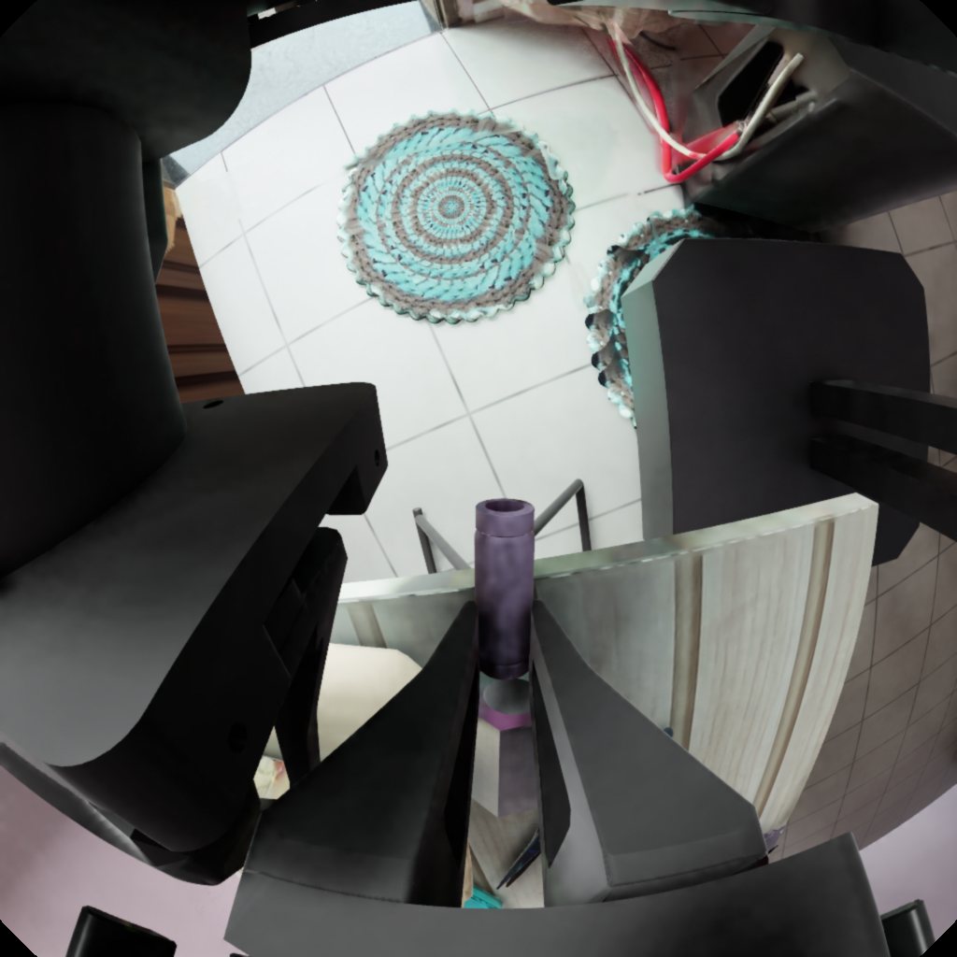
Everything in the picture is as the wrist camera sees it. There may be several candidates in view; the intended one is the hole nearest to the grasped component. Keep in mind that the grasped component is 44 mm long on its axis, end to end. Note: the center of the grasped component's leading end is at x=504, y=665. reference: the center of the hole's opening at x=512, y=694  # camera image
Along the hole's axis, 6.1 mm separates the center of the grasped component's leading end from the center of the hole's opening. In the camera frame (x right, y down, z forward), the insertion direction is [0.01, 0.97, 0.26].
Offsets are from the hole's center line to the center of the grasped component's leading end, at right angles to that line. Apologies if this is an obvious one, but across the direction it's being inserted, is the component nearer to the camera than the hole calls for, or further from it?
further
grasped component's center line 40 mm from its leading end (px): x=504, y=522
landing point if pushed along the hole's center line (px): x=503, y=682
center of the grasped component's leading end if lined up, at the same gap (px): x=512, y=677
